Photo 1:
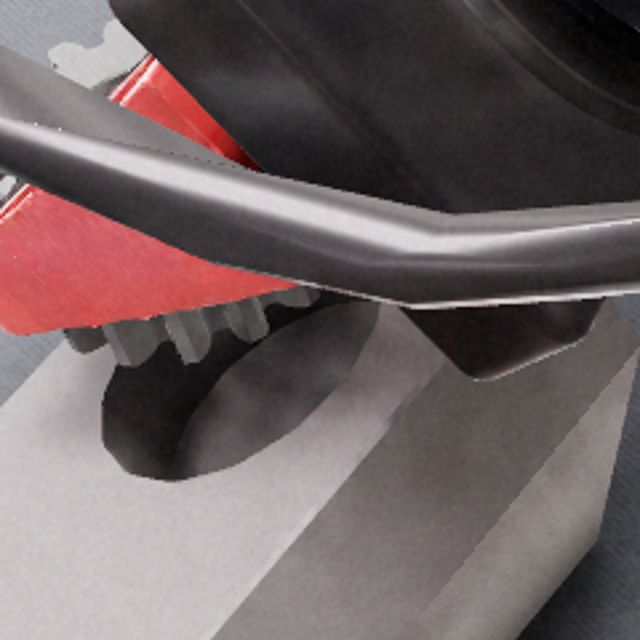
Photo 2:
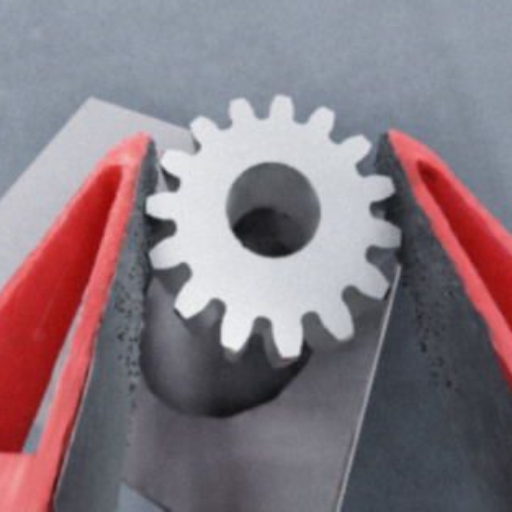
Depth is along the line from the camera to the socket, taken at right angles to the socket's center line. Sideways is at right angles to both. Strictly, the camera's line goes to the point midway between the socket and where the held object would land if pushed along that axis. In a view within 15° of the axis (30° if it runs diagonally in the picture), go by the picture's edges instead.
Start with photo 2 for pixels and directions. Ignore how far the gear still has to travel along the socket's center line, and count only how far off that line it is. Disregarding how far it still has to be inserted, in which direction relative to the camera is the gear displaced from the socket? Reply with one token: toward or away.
away
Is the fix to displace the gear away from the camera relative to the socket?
No
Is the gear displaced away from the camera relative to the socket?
Yes
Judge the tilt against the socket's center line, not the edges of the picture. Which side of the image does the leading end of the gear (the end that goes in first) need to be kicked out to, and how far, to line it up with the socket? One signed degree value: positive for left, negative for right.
-4°
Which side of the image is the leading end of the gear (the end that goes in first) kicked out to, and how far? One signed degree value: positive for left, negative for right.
4°
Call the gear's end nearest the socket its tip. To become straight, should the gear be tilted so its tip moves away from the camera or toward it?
It should be tilted so its tip moves toward the camera.
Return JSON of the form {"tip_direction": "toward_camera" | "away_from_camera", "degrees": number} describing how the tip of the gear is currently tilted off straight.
{"tip_direction": "away_from_camera", "degrees": 15}
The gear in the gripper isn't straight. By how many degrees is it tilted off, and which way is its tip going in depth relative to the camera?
15°, tip away from the camera
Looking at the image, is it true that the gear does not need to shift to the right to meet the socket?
Yes
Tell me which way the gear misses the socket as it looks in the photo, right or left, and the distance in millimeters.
Right, 11.3 millimeters
